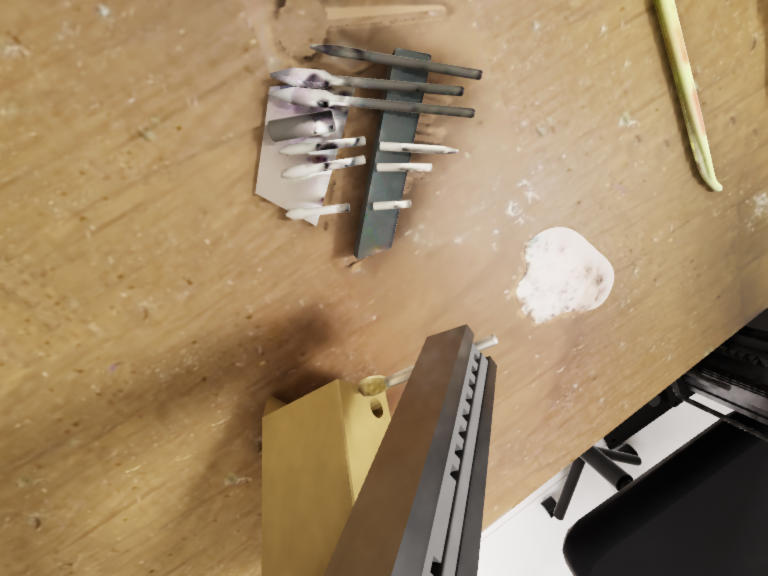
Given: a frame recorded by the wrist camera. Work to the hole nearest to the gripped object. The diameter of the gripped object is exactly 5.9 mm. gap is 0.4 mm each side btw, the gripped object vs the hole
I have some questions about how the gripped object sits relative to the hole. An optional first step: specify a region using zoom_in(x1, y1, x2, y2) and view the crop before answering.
zoom_in(280, 300, 430, 450)
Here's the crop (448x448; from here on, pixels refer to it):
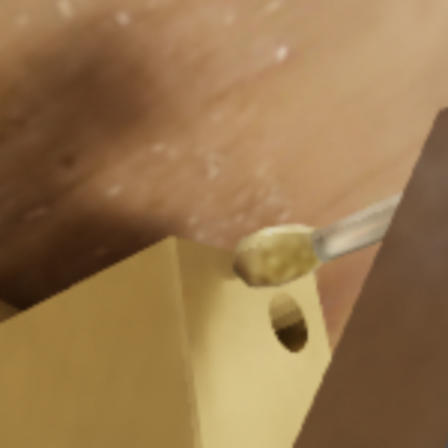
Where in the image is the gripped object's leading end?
[240, 269]
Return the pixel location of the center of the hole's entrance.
[288, 321]
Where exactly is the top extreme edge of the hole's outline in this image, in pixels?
[276, 292]
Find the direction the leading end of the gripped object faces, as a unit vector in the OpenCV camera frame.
[-0.77, 0.44, 0.46]
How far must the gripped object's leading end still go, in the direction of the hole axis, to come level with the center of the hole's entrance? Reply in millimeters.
1.6 mm
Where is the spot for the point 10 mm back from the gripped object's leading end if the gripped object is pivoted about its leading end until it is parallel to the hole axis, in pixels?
[315, 233]
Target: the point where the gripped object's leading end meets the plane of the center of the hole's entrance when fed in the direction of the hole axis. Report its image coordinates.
[228, 274]
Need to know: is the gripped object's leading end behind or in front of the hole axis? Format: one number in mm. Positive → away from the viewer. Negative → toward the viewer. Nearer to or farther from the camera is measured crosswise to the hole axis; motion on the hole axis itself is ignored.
-7.2
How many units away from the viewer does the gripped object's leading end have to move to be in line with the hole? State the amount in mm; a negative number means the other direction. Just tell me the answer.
7.2
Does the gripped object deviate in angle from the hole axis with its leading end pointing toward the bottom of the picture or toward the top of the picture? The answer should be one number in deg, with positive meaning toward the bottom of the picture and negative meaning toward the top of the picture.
-3
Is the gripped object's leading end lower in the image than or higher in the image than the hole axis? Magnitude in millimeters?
7.0 mm higher
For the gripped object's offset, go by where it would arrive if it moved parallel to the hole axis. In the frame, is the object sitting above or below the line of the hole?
Above
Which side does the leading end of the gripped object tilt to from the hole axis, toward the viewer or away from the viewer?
away
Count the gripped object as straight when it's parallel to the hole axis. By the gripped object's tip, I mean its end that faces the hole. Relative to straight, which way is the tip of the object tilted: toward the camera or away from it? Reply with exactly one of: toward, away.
away
